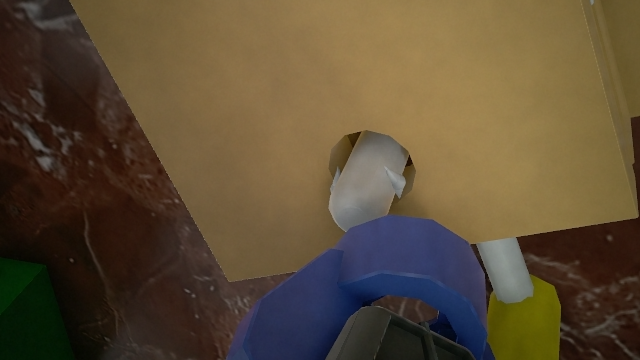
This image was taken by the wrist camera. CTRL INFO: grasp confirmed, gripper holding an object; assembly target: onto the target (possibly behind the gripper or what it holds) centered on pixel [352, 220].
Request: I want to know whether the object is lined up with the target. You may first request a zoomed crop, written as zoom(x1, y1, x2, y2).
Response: zoom(230, 30, 560, 360)
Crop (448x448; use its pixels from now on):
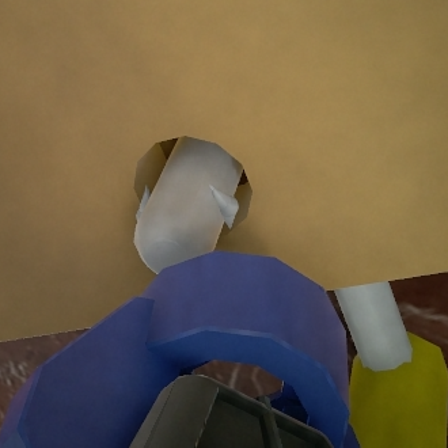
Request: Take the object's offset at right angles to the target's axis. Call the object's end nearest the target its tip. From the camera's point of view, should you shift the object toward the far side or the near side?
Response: The far side
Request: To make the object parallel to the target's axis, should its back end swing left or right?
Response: left
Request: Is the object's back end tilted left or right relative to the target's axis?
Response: right
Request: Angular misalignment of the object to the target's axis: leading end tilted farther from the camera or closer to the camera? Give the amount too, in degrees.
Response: farther, 4 deg
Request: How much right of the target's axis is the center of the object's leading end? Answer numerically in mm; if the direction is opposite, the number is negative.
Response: +9.6
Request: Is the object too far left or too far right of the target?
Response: right
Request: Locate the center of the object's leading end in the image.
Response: (235, 337)
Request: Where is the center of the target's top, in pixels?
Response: (166, 259)
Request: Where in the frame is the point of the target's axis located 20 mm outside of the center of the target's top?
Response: (115, 380)
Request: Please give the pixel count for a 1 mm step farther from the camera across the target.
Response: 7.0
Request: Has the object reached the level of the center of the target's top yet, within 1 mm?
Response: no
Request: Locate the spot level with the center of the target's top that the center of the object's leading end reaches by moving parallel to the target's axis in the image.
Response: (255, 271)
